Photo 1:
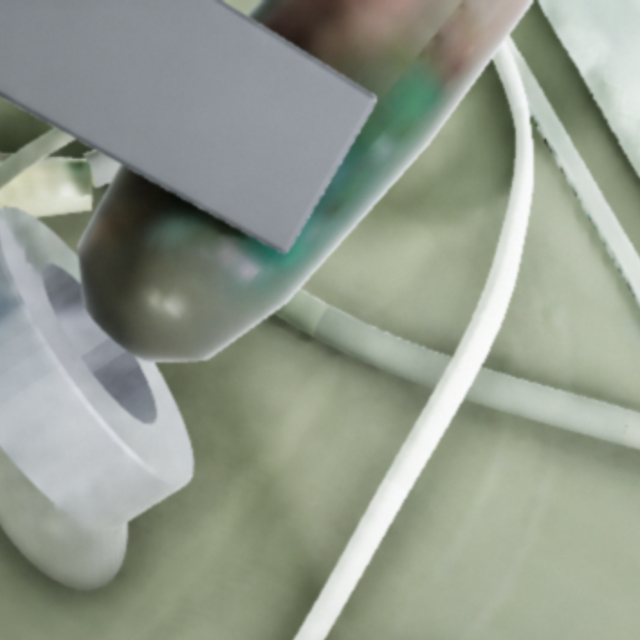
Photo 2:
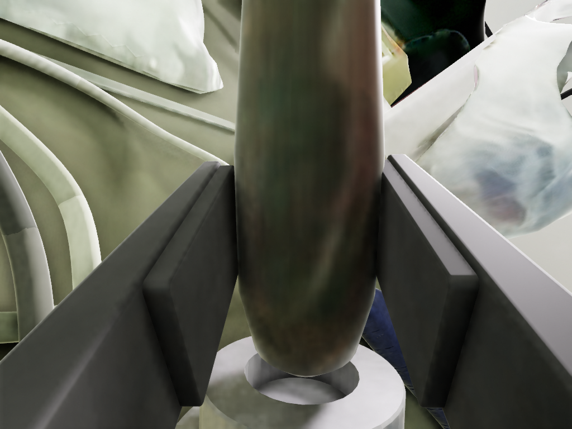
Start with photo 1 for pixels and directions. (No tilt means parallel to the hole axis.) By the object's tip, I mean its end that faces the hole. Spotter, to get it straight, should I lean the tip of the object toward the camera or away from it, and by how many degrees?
Toward the camera, 2.0°
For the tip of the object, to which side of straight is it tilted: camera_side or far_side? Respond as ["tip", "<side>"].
["tip", "far_side"]
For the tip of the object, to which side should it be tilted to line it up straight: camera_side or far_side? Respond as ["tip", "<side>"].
["tip", "camera_side"]
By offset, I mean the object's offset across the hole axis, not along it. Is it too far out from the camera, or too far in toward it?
Too far in toward the camera, 0.7 mm.
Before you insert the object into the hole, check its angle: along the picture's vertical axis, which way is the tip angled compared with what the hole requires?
Down
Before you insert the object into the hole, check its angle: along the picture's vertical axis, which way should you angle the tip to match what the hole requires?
Up
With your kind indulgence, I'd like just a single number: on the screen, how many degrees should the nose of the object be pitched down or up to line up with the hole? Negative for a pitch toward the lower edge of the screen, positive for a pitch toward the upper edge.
+14.6°
